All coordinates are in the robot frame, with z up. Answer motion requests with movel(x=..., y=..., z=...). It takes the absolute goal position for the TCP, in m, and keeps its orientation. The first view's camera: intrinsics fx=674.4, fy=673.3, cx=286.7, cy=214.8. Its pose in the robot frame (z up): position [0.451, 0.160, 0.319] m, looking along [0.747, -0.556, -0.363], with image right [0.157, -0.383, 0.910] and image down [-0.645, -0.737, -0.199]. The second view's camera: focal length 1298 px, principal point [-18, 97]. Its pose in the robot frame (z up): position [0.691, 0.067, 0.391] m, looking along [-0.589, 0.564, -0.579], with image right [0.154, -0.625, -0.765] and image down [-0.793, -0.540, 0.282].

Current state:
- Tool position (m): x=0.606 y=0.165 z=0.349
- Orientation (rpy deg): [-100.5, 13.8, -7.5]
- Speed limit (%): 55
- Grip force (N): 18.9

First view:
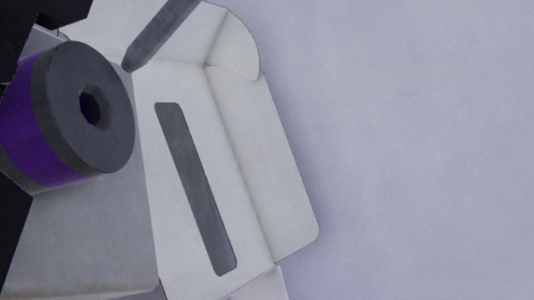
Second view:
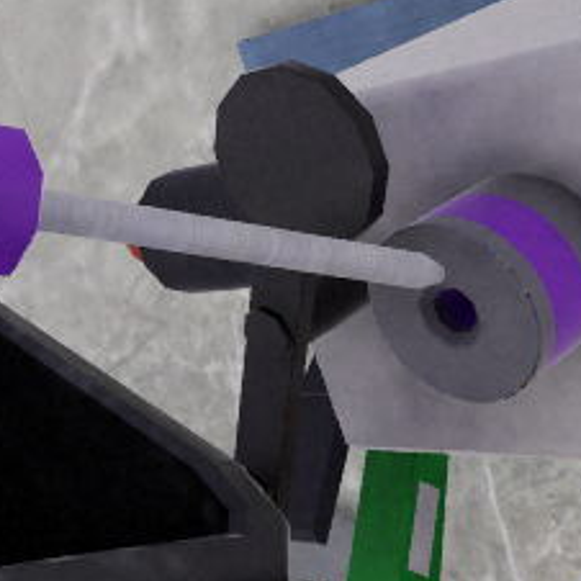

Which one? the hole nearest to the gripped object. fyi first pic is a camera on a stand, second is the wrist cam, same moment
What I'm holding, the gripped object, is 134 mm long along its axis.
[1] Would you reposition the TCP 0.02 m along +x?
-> movel(x=0.626, y=0.165, z=0.349)
